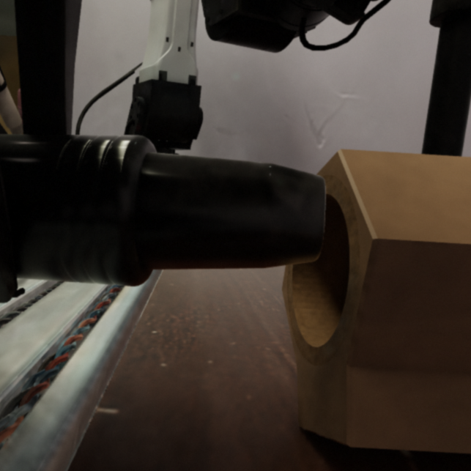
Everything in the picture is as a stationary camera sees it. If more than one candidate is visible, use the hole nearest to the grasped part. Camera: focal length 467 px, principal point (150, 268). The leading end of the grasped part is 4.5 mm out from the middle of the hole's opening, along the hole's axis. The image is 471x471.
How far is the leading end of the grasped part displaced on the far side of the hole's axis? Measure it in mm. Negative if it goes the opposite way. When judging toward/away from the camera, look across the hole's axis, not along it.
-12.5
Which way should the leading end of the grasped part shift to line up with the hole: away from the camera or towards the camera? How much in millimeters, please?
Away, 12.5 mm
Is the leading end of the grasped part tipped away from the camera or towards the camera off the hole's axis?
Towards
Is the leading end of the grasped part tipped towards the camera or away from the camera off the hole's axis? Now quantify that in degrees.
Towards, 13°
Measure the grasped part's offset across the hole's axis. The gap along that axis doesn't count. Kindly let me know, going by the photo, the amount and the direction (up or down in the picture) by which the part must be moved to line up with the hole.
Down, 10.7 mm
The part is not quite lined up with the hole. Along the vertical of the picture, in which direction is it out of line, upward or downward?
Upward
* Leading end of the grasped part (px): (320, 219)
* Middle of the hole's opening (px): (316, 270)
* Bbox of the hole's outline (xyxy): [292, 194, 349, 346]
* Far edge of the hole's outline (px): (292, 265)
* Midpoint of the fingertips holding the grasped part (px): (16, 241)
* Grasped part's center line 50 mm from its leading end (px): (82, 210)
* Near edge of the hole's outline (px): (348, 276)
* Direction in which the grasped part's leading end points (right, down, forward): [0.97, 0.06, -0.22]
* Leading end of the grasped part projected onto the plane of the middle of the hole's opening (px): (343, 221)
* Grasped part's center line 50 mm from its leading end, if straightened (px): (67, 204)
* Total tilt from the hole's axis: 13°
